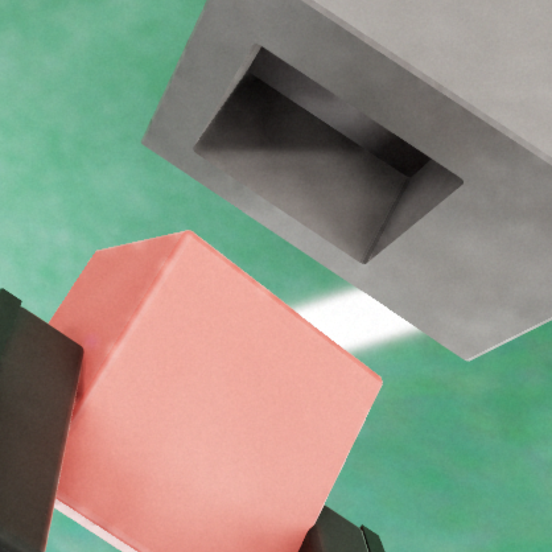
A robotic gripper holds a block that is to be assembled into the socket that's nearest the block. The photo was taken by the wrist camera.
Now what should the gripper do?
Tilt the block's tail end 7.7° closer to the camera, pivoting on its leading end. Twist it 16.8° counterclockwise, as seen from its tail end. Then slide it straight in.
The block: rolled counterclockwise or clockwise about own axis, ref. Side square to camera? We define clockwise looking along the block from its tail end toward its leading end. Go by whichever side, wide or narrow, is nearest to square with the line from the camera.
clockwise
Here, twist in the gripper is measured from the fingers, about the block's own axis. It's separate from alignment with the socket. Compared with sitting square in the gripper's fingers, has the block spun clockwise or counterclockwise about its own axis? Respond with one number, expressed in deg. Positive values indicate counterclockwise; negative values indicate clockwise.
-6.6
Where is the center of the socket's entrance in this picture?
[314, 164]
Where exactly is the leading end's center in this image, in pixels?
[230, 308]
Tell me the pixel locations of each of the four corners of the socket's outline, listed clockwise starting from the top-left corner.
[254, 41], [466, 181], [364, 265], [191, 150]
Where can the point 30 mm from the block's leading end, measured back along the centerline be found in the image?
[122, 496]
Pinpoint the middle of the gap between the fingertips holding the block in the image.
[159, 466]
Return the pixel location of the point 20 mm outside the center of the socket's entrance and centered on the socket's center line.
[257, 259]
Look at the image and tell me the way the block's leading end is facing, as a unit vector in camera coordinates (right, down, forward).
[0.49, -0.78, 0.39]
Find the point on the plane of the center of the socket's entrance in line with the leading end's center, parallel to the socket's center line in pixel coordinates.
[315, 166]
